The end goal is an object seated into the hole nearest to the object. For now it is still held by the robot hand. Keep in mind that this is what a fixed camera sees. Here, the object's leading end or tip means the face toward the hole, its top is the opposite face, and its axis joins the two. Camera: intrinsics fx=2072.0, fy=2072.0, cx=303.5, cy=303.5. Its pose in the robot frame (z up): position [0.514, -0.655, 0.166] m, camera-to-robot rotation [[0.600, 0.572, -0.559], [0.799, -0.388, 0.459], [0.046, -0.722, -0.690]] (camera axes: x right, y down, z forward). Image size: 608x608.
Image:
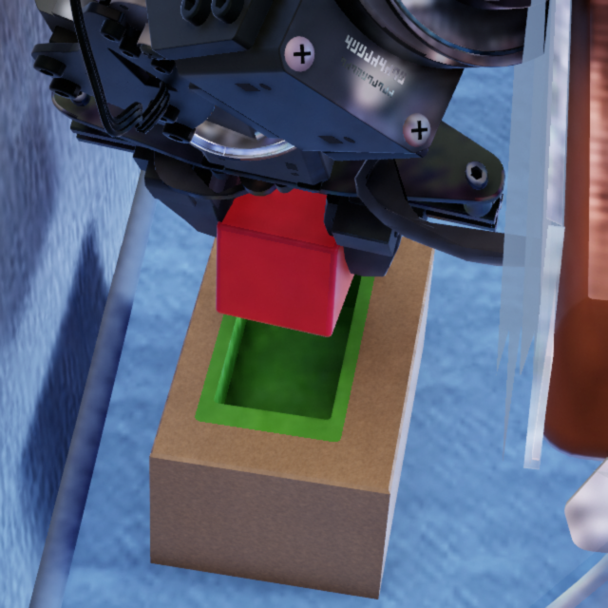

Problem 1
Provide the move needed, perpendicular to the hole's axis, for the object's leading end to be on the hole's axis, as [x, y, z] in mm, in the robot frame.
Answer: [-1.2, -1.7, 0.0]
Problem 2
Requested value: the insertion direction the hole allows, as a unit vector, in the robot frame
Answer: [0.00, 0.00, -1.00]
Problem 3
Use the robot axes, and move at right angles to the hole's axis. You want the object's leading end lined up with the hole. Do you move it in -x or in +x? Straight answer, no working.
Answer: -x
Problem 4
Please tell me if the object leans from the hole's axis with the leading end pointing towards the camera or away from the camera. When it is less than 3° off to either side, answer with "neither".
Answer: neither
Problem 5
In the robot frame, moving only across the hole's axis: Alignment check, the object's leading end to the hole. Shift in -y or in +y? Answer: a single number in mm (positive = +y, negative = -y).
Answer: -1.7
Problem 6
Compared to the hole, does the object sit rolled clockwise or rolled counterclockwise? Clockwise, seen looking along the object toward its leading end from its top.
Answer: Clockwise
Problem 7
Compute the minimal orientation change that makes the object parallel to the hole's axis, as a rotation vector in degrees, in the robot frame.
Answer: [-1, -1, 0]
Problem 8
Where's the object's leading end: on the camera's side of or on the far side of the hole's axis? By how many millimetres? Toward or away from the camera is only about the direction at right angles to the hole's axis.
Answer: 0.2 mm to the far side
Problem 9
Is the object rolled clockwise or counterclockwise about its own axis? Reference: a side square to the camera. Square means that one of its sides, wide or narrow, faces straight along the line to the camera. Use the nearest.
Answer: Clockwise
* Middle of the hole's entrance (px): [291, 329]
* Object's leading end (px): [304, 246]
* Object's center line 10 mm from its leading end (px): [306, 217]
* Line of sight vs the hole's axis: 45.6°
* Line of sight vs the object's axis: 46.6°
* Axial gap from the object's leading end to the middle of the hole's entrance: 29.7 mm
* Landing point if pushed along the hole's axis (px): [299, 329]
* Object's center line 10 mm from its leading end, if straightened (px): [306, 217]
